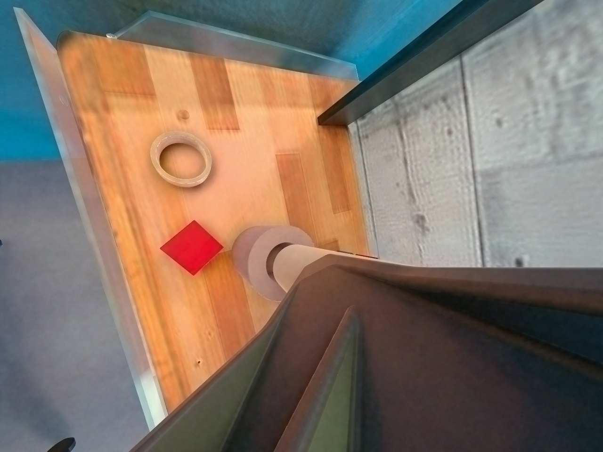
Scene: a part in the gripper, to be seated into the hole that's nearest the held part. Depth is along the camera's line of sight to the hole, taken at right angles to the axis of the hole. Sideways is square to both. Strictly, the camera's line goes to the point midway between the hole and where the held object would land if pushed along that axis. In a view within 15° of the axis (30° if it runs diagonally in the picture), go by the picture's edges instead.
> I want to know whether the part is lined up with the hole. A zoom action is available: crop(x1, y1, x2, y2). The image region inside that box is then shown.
crop(250, 230, 350, 330)
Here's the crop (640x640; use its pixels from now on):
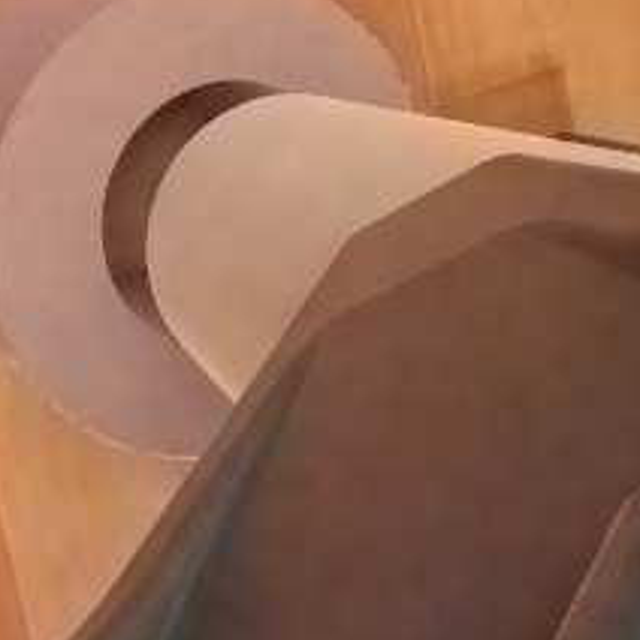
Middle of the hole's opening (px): (230, 213)
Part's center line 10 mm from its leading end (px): (320, 255)
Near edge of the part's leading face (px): (156, 185)
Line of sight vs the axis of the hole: 27°
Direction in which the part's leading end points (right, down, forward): [-0.34, 0.03, 0.94]
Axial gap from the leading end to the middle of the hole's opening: 14.4 mm
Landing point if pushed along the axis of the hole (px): (227, 214)

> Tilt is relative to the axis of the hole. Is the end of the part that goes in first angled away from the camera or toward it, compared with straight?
away
